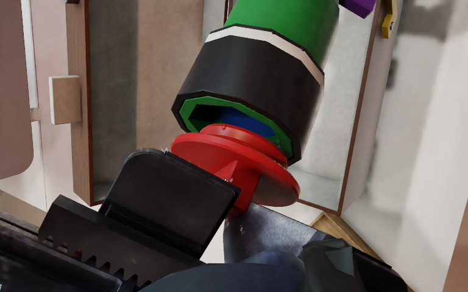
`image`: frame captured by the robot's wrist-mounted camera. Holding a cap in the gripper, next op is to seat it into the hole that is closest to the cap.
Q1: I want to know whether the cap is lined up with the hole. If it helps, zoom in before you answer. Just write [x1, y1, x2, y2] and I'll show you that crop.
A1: [160, 40, 360, 240]
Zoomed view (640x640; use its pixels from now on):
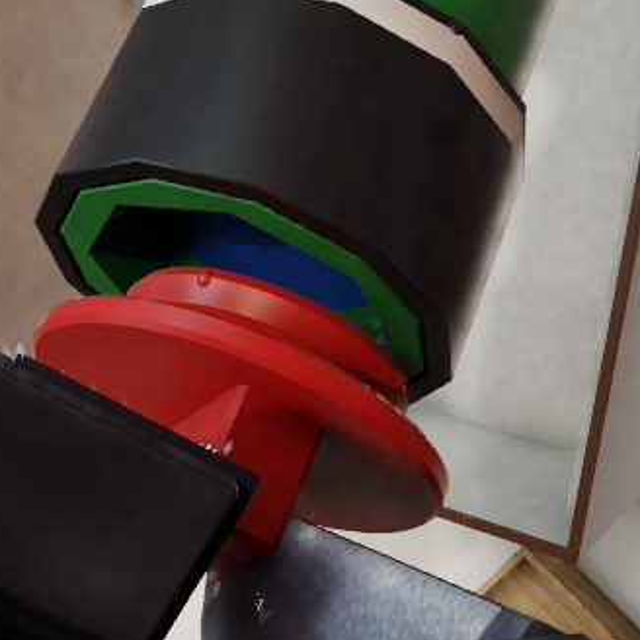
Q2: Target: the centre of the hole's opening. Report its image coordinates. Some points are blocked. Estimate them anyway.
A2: [238, 300]
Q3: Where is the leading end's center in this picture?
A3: [268, 346]
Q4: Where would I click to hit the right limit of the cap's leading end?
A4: [409, 407]
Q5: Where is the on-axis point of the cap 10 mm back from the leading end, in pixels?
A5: [241, 410]
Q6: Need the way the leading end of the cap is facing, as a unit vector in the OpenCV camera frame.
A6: [0.37, -0.85, 0.37]
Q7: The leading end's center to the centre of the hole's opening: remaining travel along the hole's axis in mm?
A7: 4.8 mm
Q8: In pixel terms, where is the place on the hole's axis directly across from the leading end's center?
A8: [225, 330]
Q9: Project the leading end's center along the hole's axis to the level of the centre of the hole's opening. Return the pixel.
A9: [281, 317]
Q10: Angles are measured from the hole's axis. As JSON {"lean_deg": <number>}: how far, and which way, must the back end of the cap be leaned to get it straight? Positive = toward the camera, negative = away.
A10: {"lean_deg": 2}
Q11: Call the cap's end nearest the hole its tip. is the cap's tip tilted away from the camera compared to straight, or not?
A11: no
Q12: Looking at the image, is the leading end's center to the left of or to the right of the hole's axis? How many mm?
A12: 6.3 mm right
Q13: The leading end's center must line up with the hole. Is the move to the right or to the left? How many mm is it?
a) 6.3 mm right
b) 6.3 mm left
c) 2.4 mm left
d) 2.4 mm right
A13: b
